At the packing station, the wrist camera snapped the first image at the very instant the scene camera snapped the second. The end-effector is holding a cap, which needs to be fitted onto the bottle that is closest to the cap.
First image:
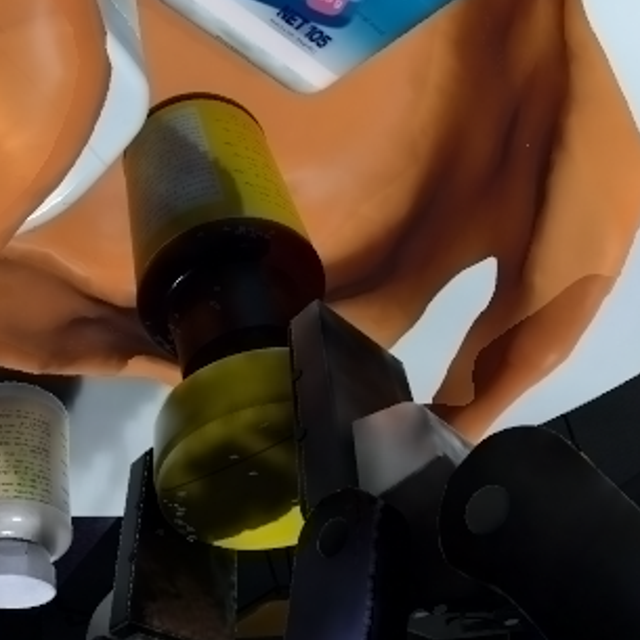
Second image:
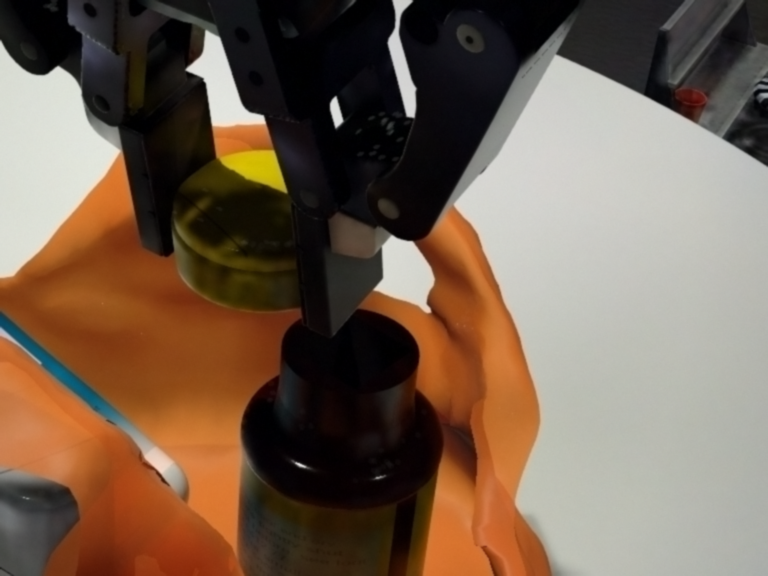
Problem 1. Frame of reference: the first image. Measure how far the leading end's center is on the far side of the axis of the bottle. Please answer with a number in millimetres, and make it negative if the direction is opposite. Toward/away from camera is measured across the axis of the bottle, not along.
-21.9
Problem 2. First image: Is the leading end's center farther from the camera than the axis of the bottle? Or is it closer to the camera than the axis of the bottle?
closer
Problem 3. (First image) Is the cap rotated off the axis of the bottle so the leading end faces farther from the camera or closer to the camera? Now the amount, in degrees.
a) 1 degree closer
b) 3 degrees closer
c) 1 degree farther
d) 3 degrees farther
d
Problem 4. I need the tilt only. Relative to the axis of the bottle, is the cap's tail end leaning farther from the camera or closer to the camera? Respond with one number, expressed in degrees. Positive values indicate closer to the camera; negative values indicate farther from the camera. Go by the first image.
+3
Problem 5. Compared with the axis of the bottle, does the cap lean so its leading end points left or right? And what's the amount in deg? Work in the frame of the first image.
right, 2 degrees
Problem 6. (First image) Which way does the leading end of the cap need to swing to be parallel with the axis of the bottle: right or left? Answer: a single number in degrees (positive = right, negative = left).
-2
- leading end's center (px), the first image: [265, 426]
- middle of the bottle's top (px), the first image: [251, 374]
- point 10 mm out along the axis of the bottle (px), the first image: [260, 407]
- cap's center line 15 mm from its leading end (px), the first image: [278, 497]
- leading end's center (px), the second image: [266, 254]
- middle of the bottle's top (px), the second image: [350, 349]
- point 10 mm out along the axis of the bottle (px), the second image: [354, 315]
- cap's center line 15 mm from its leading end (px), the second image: [266, 199]
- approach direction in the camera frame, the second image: [-0.09, 0.81, 0.58]
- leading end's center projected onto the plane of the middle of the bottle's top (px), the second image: [260, 360]
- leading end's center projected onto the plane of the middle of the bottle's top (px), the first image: [235, 310]
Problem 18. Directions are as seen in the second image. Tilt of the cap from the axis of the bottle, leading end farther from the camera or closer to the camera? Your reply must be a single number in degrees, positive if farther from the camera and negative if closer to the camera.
+3
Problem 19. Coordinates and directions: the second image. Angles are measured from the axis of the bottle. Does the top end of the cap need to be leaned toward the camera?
No
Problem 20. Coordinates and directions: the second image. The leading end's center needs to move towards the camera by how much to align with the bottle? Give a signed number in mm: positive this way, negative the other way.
-6.7
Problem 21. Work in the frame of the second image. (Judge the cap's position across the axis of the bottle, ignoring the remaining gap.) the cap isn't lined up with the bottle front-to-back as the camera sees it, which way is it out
forward, toward the camera
